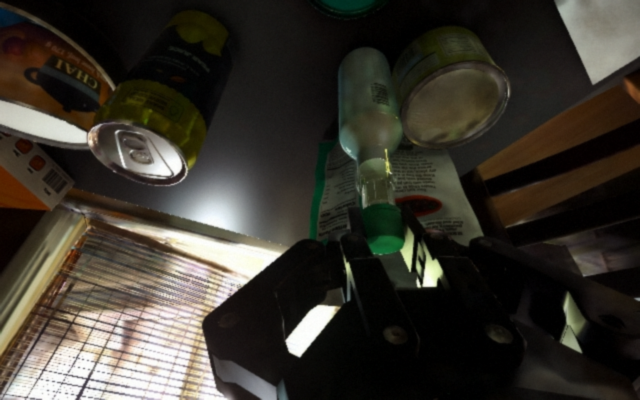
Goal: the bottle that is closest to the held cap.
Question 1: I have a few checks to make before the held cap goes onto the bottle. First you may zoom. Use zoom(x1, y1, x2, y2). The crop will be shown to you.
zoom(330, 150, 440, 260)
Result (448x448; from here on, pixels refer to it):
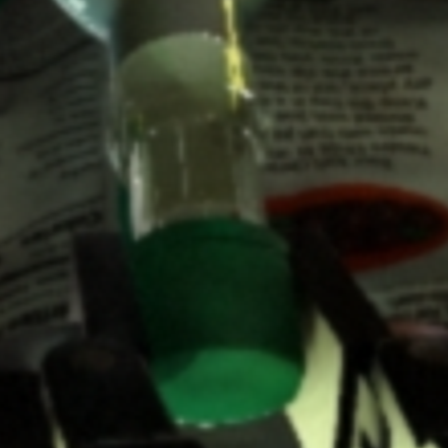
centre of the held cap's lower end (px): (203, 264)
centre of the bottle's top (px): (200, 238)
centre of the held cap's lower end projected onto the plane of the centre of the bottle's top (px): (197, 213)
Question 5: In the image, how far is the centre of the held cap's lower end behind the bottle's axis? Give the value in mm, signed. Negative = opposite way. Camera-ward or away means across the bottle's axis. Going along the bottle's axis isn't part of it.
-6.9
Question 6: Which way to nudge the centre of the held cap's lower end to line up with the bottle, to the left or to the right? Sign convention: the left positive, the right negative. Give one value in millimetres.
-0.1
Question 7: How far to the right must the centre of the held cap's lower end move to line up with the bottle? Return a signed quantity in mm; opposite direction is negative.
0.1
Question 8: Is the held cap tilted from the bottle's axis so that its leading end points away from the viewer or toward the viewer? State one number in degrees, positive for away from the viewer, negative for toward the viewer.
0
